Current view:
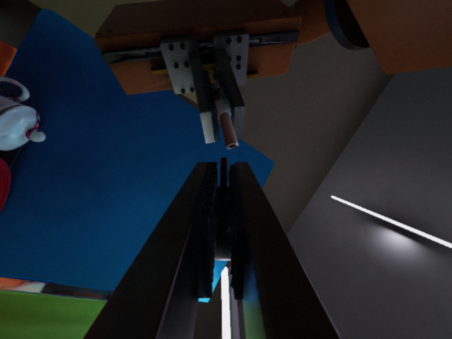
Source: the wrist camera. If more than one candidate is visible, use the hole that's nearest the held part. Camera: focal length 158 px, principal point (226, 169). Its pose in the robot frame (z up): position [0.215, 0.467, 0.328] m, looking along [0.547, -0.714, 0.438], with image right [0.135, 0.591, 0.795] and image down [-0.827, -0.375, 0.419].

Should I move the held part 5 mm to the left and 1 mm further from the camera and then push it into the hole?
Not yet. That move goes the wrong way. Tilt the held part's tail end 11° to the right and 3° further from the camera, pivoting on its leading end. Move the held part 5 mm to the right and 1 mm further from the camera. Then guide it straight in.
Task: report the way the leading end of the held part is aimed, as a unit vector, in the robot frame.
[0.97, 0.09, -0.23]
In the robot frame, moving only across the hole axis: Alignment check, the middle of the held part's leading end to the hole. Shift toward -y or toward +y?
+y
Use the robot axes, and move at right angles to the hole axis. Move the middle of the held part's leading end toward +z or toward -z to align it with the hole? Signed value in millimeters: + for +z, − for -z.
+4
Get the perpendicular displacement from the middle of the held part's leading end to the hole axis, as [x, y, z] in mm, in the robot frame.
[1.7, 2.8, 4.2]
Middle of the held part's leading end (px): (223, 158)
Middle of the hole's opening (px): (232, 145)
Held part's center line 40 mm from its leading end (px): (222, 251)
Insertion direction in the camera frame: [-0.18, -0.92, 0.33]
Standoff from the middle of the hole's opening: 6 mm
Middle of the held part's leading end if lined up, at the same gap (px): (234, 156)
